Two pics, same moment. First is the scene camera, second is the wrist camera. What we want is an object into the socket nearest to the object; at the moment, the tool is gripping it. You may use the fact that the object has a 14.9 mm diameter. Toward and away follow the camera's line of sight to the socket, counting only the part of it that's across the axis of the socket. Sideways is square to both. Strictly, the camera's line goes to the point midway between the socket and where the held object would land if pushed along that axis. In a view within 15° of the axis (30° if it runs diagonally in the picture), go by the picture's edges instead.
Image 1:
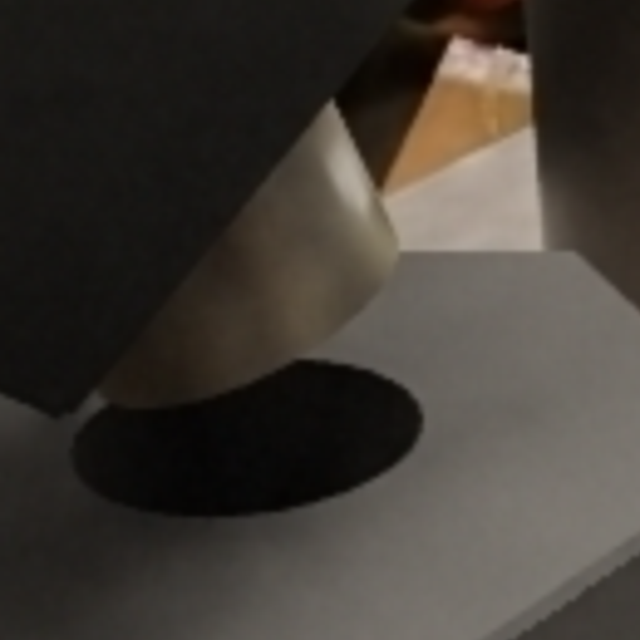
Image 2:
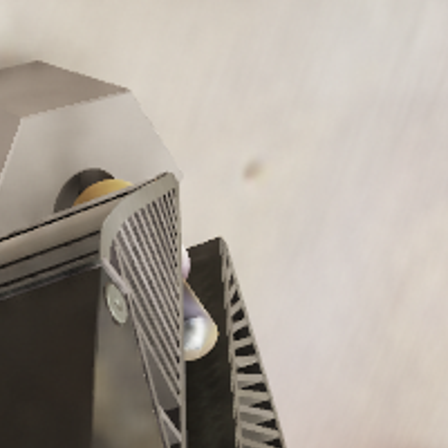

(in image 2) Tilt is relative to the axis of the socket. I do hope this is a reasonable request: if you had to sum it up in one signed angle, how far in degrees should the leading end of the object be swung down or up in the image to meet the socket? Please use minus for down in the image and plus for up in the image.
-16°
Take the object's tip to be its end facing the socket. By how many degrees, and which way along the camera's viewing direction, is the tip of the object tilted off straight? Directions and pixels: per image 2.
10° away from the camera
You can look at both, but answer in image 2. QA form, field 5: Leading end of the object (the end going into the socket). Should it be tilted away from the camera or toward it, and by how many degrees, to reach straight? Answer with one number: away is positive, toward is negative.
-10°
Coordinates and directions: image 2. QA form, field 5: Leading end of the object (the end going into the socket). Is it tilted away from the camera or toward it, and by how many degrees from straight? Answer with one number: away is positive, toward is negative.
10°
